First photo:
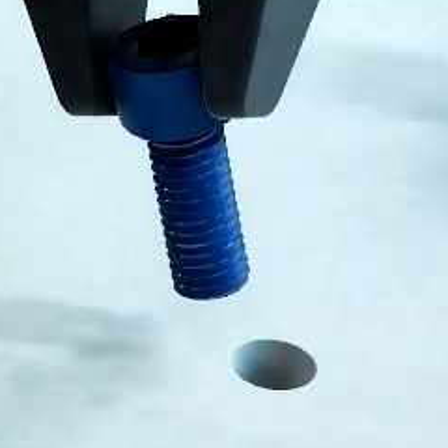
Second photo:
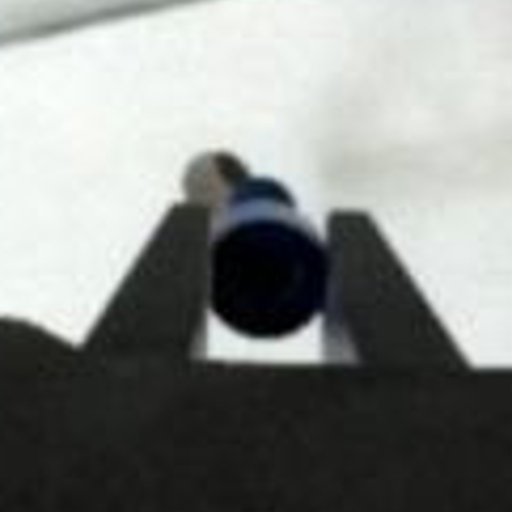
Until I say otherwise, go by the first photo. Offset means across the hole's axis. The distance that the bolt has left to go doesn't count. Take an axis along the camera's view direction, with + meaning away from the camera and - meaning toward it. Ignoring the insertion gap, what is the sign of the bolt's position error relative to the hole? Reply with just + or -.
+
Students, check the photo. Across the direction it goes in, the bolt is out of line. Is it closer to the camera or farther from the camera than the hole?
Farther
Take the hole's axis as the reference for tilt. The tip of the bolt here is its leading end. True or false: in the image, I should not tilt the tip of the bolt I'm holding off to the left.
False
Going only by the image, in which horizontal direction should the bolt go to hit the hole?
Rightward
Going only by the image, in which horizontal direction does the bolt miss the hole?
Leftward
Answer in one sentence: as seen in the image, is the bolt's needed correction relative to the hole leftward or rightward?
Its needed correction is rightward.
